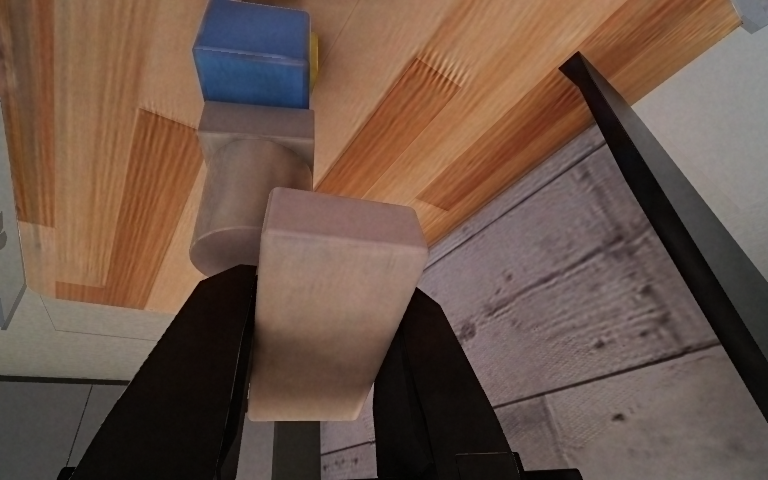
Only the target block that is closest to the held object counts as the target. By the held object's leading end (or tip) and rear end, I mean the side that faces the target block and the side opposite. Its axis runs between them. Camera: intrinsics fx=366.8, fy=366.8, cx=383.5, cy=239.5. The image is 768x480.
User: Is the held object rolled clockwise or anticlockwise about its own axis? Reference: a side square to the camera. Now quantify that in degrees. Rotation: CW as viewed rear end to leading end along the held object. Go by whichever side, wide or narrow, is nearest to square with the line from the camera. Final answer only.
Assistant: 9° clockwise

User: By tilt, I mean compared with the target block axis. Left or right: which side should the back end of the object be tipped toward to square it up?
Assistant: Right

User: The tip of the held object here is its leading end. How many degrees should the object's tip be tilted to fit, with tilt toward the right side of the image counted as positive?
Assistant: -2°

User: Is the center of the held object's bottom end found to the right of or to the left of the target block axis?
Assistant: right

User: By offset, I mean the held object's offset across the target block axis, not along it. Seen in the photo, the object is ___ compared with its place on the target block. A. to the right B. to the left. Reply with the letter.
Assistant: A

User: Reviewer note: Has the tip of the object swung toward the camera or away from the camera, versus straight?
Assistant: The tip has swung 16° away from the camera.

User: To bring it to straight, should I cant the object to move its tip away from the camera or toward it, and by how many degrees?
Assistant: Tip toward the camera, 16°

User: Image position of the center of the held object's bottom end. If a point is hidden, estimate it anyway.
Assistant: (322, 299)

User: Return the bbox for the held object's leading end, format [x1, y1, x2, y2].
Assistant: [254, 181, 416, 370]

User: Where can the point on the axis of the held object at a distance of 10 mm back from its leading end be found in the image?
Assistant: (323, 332)

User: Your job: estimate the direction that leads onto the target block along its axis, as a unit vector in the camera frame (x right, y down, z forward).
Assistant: [-0.11, -0.82, 0.56]

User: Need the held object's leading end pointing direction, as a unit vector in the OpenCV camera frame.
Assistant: [-0.13, -0.63, 0.77]

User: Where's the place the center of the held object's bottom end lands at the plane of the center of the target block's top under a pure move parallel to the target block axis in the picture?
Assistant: (322, 261)

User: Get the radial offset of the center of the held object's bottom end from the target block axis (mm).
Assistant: 17.2
